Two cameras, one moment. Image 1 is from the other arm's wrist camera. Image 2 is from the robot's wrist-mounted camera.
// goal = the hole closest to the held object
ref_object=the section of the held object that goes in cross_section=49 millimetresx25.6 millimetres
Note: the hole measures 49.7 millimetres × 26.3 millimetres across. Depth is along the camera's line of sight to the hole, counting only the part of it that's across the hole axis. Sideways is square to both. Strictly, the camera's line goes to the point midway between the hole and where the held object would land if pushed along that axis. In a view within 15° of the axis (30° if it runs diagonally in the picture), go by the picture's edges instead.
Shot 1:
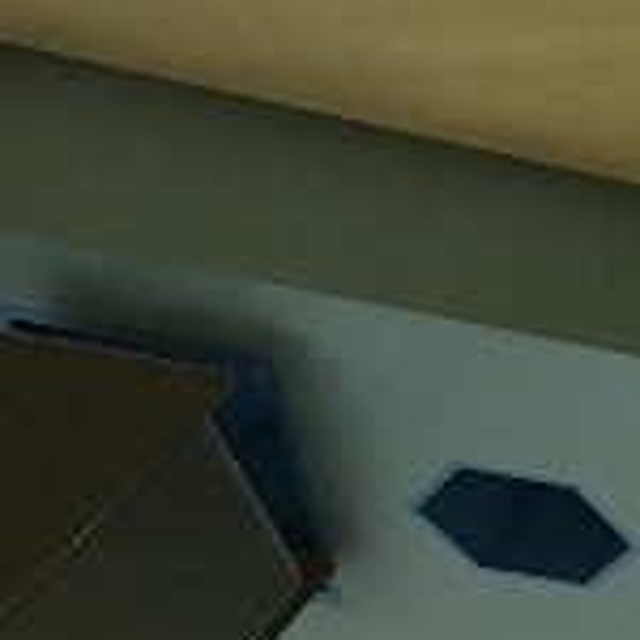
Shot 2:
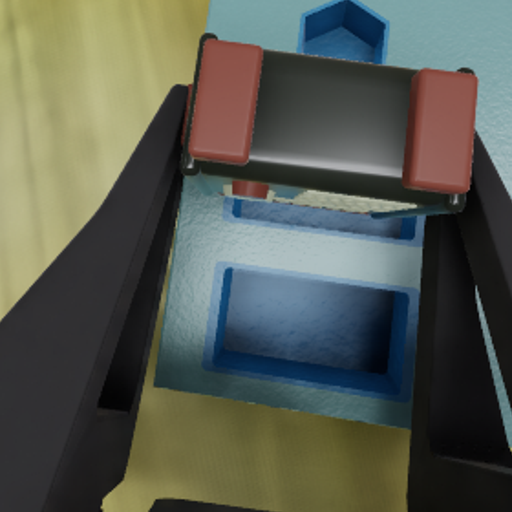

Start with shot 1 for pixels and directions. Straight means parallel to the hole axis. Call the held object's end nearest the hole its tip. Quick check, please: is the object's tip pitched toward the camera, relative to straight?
Yes

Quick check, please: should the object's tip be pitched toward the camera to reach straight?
No

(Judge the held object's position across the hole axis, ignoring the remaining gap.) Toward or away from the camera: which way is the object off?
Toward the camera

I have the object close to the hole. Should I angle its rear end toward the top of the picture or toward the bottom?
Top

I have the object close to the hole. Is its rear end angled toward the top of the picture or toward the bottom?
Bottom

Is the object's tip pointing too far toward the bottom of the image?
No

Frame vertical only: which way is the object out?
Toward the top

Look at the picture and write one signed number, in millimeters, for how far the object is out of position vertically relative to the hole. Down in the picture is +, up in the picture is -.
-1 mm
